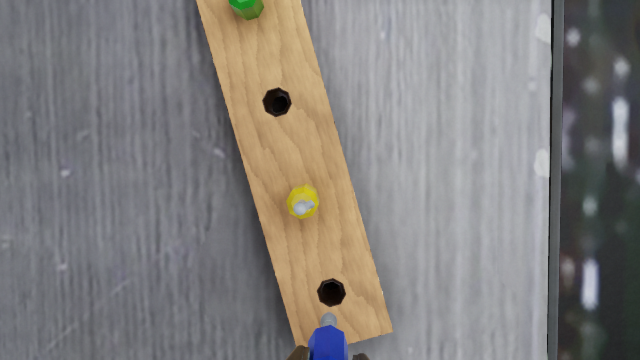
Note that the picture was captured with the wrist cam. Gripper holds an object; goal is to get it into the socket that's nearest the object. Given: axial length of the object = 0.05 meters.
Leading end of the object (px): (329, 314)
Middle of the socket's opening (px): (331, 292)
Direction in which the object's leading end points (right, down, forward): [0.03, -0.20, 0.98]
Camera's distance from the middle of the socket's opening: 20.6 cm

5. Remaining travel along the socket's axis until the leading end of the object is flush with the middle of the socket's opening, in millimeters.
Unclear when looking along the axis: probably 20 to 42 mm. A side view would help.
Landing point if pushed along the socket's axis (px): (328, 286)

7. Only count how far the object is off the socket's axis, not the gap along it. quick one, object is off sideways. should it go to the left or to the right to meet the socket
to the right

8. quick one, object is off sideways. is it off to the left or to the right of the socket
to the left

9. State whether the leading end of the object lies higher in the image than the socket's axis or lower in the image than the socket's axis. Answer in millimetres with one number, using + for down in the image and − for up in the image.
-2

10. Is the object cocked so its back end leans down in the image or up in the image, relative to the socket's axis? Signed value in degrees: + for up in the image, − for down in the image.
-8

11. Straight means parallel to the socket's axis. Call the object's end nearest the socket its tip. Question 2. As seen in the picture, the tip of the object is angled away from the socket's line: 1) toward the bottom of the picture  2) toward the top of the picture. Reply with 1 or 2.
2
